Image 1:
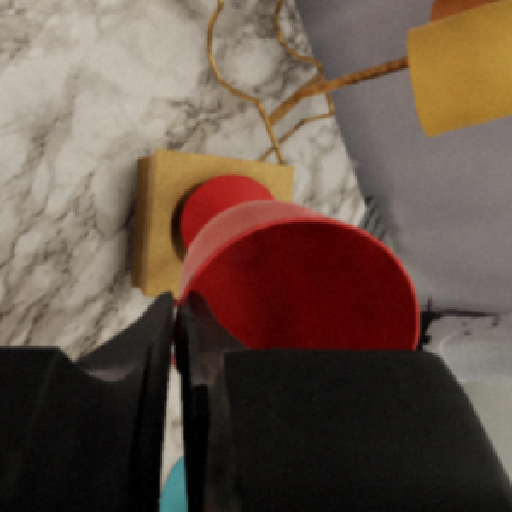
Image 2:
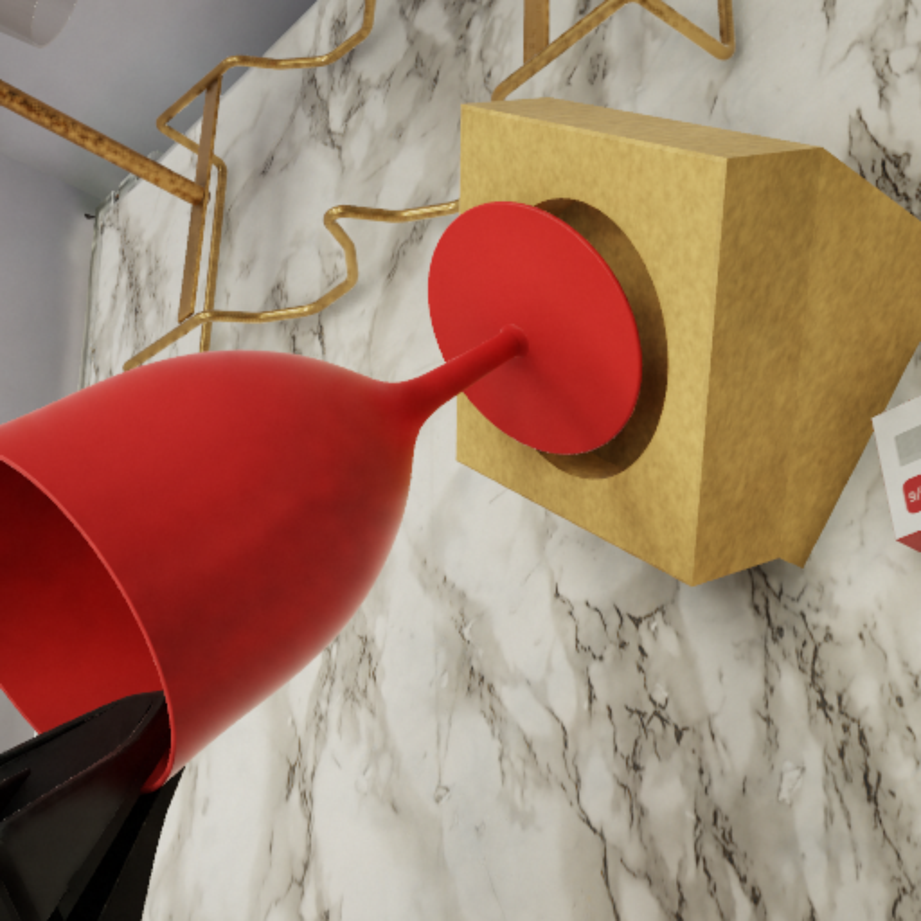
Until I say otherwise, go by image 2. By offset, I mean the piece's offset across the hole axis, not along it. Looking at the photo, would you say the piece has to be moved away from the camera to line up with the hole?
No

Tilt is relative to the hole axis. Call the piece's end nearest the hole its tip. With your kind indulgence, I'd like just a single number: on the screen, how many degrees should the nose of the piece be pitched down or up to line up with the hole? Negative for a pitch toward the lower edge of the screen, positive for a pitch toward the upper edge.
-14.4°

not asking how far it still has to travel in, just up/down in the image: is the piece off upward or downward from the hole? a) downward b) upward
b

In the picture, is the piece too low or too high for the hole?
It's too high in the picture.

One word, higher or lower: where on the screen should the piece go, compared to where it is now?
lower

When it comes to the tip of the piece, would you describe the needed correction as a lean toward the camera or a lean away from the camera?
Toward

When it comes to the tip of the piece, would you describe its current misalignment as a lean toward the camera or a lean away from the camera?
Away
